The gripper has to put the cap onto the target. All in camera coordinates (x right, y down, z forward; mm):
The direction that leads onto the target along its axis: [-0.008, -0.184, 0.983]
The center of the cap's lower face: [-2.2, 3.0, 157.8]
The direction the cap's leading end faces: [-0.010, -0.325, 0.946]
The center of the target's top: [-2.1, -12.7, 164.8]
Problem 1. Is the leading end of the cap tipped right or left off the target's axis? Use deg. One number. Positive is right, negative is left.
0
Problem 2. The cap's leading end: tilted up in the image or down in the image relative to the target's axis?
up
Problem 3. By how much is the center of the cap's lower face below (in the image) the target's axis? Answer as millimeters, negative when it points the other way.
14.1
